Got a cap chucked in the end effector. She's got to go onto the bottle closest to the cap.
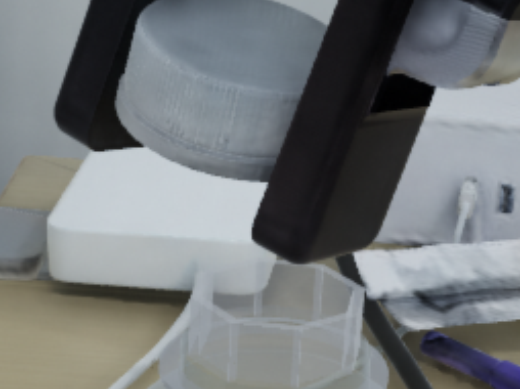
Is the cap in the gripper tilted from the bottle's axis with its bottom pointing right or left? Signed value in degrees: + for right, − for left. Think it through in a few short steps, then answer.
Bottom at [229, 123]
10 mm back along its center line: [245, 52]
If it were straight, that would be at [233, 46]
The difference has a component of 12.6 px right
At about 8.16 px/mm, that's 12.6 / 8.16 = 1.5 mm
Its rear end leans asin(1.5 / 10) = 9° that way, so its bottom points left
=> -9
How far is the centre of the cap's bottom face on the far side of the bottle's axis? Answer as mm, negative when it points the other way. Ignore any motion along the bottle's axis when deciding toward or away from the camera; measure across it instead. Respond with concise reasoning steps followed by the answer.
Bottom at [229, 123], bottle at [278, 292]
Gap along the axis ≈ 24.7 mm
Pushed straight on, it lands at [220, 303]
Its miss has a component of 13.8 px towards the camera
Scale that way ≈ 3.17 px/mm
Offset = 13.8 / 3.17 = 4.4 mm
=> -4.4
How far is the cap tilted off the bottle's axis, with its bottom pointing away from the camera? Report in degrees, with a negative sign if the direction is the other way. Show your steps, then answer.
Bottom at [229, 123]
10 mm back along its center line: [245, 52]
If it were straight, that would be at [233, 46]
The difference has a component of 3.4 px towards the camera
At about 2.4 px/mm, that's 3.4 / 2.4 = 1.4 mm
Its rear end leans asin(1.4 / 10) = 8° that way, so its bottom points away from the camera
=> 8
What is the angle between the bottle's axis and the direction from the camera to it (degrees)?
66 deg
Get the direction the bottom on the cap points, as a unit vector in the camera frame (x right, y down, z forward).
[-0.24, 0.86, 0.45]
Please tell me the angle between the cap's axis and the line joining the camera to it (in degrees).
63 deg
